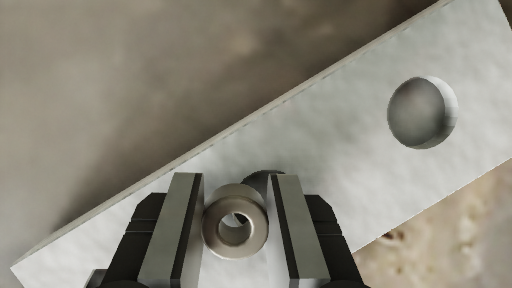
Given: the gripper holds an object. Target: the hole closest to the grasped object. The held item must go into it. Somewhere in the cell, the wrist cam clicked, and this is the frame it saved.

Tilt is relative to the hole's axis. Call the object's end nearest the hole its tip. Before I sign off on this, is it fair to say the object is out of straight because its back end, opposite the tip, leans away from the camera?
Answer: Yes

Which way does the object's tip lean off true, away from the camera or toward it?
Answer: Toward

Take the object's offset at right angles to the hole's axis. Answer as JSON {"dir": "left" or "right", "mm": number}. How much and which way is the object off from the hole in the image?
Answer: {"dir": "left", "mm": 9.2}

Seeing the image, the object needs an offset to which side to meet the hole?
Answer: The right

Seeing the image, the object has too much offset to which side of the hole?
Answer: The left
